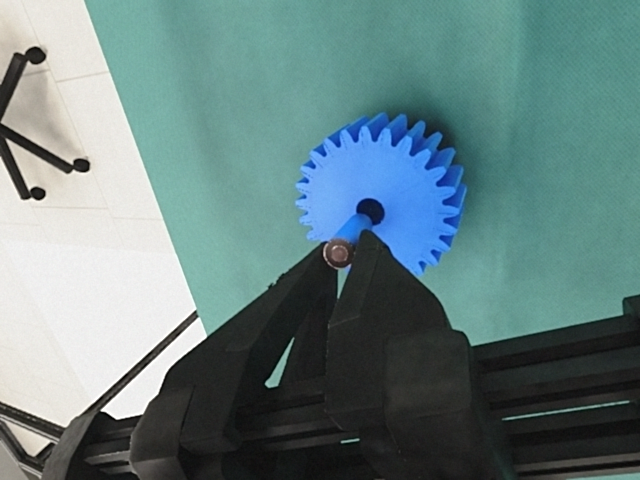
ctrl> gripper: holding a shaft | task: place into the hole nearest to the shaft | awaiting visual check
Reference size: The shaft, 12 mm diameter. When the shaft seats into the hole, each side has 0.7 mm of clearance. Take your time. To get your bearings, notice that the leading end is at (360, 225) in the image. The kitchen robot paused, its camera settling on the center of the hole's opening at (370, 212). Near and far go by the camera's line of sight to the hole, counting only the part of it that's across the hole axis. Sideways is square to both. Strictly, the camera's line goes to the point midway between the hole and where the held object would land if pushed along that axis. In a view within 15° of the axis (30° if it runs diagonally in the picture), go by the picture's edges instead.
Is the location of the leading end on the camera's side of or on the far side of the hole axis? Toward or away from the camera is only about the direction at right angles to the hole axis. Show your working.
Leading end at (360, 225), hole at (370, 212)
Gap along the axis ≈ 5.5 mm
Pushed straight in, it lands at (363, 220)
Its miss has a component of 11.0 px away from the camera
Scale that way ≈ 1.79 px/mm
Offset = 11.0 / 1.79 = 6.1 mm
So: far side

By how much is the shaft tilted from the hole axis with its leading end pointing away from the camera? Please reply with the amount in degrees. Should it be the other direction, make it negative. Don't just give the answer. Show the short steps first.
Leading end at (360, 225)
50 mm back along its center line: (339, 253)
If it were straight, that would be at (317, 281)
The difference has a component of 31.3 px towards the camera
At about 2.08 px/mm, that's 31.3 / 2.08 = 15.0 mm
Its tail end leans asin(15.0 / 50) = 17° that way, so its leading end points away from the camera
So: 17

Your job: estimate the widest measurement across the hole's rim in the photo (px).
28 px

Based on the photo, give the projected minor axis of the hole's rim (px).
24 px

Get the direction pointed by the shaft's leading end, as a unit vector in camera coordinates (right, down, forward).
[0.24, -0.24, 0.94]

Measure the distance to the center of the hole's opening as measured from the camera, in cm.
19.3 cm

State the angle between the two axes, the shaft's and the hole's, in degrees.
18 degrees
